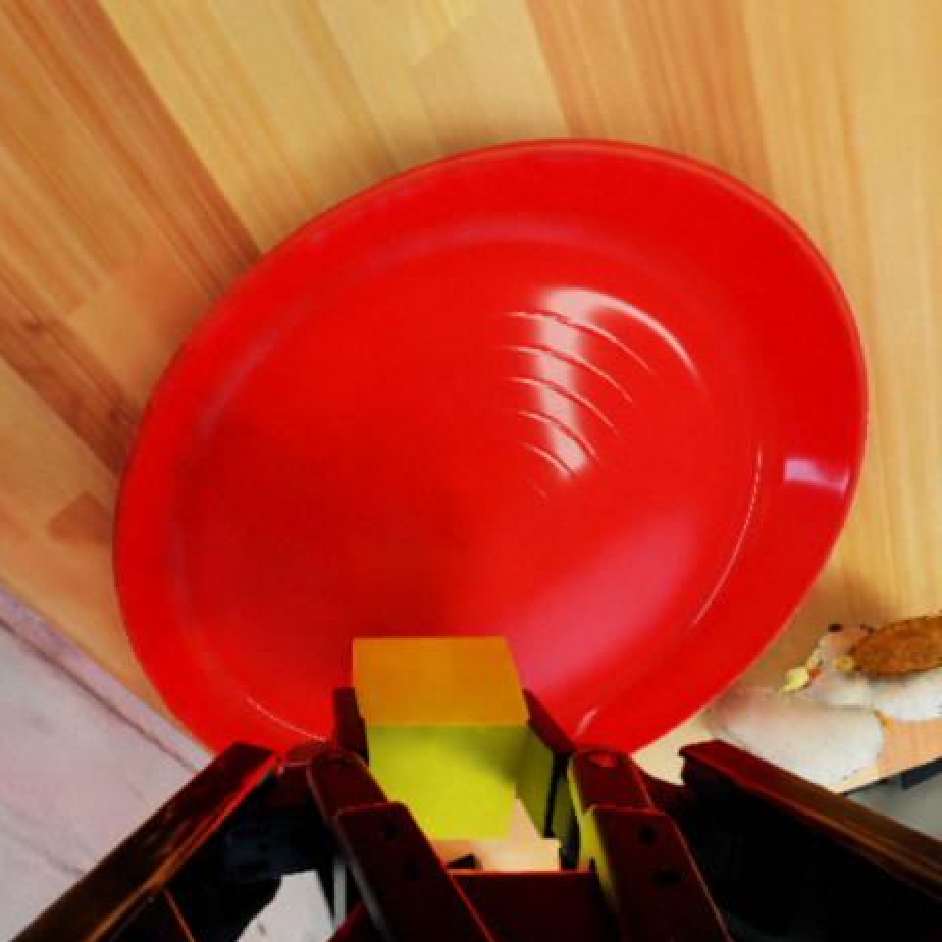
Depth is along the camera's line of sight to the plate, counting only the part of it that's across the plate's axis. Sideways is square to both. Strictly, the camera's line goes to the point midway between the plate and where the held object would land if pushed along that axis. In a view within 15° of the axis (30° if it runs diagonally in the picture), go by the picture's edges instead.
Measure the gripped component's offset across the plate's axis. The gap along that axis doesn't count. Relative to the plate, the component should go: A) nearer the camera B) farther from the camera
A

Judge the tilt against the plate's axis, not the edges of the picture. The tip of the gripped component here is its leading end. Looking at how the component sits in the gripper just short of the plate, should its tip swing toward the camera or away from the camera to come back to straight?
Its tip should swing 8° toward the camera.

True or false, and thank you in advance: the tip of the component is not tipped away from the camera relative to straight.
False

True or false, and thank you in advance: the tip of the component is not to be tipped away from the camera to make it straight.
True

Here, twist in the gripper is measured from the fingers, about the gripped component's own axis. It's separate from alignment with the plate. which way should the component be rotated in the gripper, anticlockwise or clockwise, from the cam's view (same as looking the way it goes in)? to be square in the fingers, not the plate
anticlockwise

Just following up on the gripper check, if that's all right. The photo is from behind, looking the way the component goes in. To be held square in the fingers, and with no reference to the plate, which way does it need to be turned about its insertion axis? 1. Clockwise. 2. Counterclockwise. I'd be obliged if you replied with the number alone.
2

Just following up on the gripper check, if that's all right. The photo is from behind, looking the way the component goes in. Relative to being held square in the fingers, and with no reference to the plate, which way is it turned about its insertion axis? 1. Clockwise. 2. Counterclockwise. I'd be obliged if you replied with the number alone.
1

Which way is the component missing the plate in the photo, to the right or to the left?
It's missing it to the left.

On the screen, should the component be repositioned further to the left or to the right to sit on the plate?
It should be repositioned further to the right.
